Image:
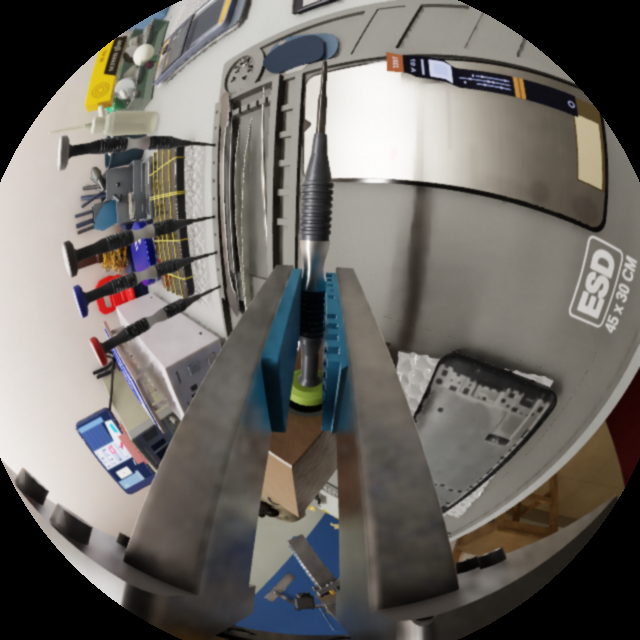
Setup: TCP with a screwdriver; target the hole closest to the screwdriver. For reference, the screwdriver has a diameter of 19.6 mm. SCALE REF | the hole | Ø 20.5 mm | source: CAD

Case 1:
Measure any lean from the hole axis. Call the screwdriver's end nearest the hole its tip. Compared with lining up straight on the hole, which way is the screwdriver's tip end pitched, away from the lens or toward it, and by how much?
Toward the lens, 3°
